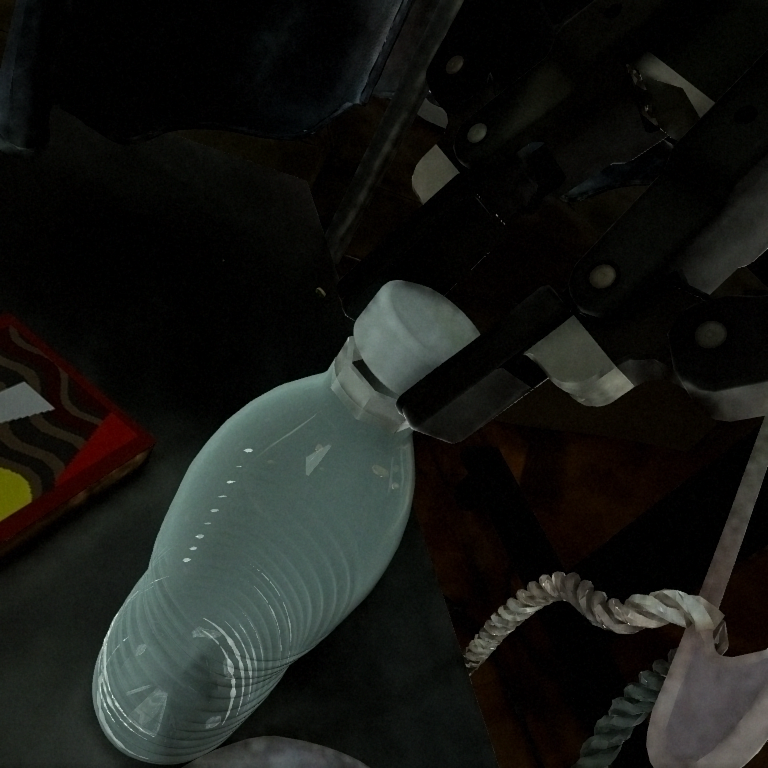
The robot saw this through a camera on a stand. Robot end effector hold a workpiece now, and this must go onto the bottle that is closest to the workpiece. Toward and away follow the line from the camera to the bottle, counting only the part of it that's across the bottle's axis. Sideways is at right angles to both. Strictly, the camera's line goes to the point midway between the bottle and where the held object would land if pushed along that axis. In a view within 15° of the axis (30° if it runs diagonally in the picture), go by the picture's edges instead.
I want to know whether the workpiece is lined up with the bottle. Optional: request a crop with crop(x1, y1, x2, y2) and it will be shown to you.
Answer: crop(280, 290, 500, 510)
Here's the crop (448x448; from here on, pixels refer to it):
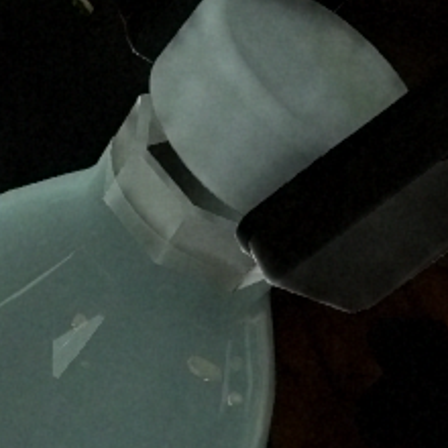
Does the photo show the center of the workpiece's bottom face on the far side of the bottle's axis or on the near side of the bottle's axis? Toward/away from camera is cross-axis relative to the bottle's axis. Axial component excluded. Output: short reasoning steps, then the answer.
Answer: Lower end at (260, 142), bottle at (230, 158)
Gap along the axis ≈ 3.4 mm
Pushed straight on, it lands at (246, 164)
Its miss has a component of 4.5 px to the far side
Scale that way ≈ 4.92 px/mm
Offset = 4.5 / 4.92 = 0.9 mm
Final answer: far side
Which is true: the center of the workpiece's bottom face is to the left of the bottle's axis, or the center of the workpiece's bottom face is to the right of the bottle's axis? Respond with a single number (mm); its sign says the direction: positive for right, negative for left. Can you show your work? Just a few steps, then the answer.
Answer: Lower end at (260, 142), bottle at (230, 158)
Gap along the axis ≈ 3.4 mm
Pushed straight on, it lands at (246, 164)
Its miss has a component of 16.0 px right
Scale that way ≈ 8.9 px/mm
Offset = 16.0 / 8.9 = 1.8 mm
Final answer: 1.8
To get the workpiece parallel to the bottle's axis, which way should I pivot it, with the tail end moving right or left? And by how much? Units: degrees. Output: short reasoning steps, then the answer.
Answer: Lower end at (260, 142)
10 mm back along its center line: (314, 81)
If it were straight, that would be at (306, 77)
The difference has a component of 9.0 px right
At about 9.38 px/mm, that's 9.0 / 9.38 = 1.0 mm
Its tail end leans asin(1.0 / 10) = 6° that way, so its lower end points left
Final answer: left, 6 degrees
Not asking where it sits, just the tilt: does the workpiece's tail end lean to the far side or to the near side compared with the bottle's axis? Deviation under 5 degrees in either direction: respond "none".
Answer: none
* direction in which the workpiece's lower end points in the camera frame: [-0.56, 0.63, 0.54]
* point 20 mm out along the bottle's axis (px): (322, 25)
